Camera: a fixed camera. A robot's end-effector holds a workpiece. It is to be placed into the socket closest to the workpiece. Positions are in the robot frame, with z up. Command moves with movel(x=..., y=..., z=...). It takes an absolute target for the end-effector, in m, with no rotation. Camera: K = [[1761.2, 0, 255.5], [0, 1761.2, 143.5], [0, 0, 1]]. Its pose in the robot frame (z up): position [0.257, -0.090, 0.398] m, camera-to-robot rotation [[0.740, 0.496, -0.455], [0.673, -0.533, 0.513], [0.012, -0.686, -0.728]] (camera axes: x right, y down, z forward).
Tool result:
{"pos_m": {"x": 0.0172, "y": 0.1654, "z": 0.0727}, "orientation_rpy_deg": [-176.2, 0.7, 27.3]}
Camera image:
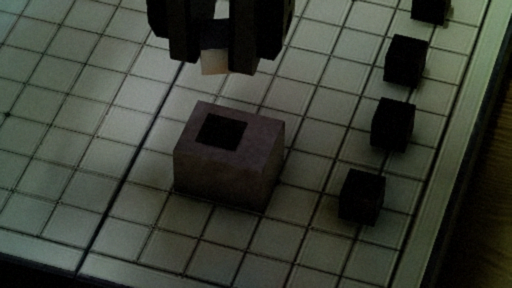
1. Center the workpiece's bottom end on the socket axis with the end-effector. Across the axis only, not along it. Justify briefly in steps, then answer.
Now at {"x": 0.0172, "y": 0.1654, "z": 0.0727}
Move by {"x": 0.0000, "y": 0.0003, "z": 0.0000}
x: 0.0172 + 0.0000 = 0.0172
y: 0.1654 + 0.0003 = 0.1657
z: 0.0727 + 0.0000 = 0.0727
Answer: movel(x=0.0172, y=0.1657, z=0.0727)

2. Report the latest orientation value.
[-176.2, 0.7, 27.3]
